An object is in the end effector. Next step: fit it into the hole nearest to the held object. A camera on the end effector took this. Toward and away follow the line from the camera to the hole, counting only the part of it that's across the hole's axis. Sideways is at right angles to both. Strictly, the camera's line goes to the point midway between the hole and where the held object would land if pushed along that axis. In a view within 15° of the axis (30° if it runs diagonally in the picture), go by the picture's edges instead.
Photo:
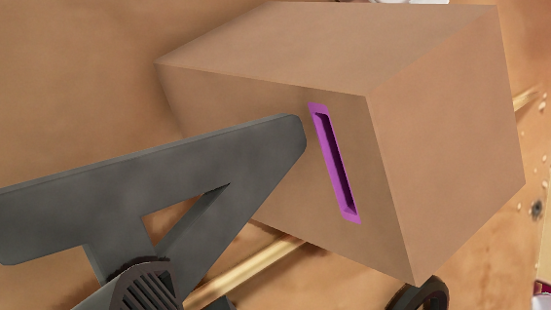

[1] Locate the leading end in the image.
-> (297, 128)
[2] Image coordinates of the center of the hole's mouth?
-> (335, 164)
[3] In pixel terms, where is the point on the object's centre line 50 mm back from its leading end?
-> (76, 284)
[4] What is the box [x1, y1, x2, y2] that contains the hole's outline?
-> [311, 111, 357, 216]
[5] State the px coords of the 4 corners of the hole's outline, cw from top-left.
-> (311, 111), (327, 114), (357, 216), (341, 210)
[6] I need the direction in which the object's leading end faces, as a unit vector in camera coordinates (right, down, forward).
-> [0.65, -0.46, 0.60]
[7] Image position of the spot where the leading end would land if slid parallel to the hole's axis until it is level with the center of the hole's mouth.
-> (307, 122)
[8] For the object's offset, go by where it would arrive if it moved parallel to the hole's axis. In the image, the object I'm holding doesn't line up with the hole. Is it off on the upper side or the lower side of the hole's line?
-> upper
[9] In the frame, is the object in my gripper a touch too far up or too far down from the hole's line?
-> up
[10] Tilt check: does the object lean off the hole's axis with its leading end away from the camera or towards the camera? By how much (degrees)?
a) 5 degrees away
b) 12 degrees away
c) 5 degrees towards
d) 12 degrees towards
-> a
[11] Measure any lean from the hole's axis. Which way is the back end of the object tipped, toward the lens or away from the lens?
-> Toward the lens
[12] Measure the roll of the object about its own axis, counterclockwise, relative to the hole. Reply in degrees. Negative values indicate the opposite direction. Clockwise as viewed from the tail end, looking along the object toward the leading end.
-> -1
